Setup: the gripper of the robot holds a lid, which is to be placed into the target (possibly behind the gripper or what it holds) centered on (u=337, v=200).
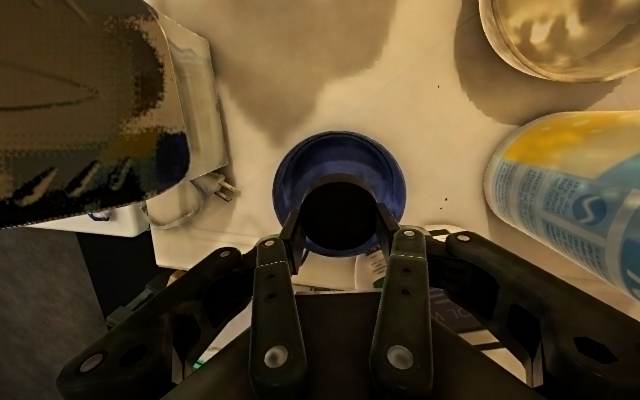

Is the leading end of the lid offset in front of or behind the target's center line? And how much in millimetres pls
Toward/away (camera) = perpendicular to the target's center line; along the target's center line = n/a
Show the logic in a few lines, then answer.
Leading end at [338, 207], target at [337, 200]
Gap along the axis ≈ 30.0 mm
Pushed straight in, it lands at [338, 193]
Its miss has a component of 6.6 px toward the viewer
Scale that way ≈ 1.2 px/mm
Offset = 6.6 / 1.2 = 5.5 mm
Answer: In front, 5.5 mm
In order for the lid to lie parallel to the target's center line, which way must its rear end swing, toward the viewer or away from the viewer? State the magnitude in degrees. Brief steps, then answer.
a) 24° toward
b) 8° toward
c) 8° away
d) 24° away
If it were straight, the lid would be seen about 21° from end-on
It's seen about 29° from end-on
Its rear end leans 29 - 21 = 8° away from the viewer, so its leading end points toward the viewer
Answer: b
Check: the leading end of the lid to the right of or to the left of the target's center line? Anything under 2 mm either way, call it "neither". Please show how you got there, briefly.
Leading end at [338, 207], target at [337, 200]
Gap along the axis ≈ 30.0 mm
Pushed straight in, it lands at [338, 193]
Its miss has a component of 1.3 px to the right
Scale that way ≈ 1.27 px/mm
Offset = 1.3 / 1.27 = 1.0 mm
Answer: neither
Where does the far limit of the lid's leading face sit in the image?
[338, 237]
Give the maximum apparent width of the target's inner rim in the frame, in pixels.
130 px
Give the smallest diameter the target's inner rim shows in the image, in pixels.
122 px
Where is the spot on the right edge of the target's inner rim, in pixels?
[404, 200]
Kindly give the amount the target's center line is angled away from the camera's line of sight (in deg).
19°
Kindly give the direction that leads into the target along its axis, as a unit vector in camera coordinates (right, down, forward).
[0.08, -0.33, 0.94]
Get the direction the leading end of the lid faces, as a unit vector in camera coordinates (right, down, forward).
[0.07, -0.45, 0.89]
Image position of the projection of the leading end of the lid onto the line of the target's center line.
[337, 215]
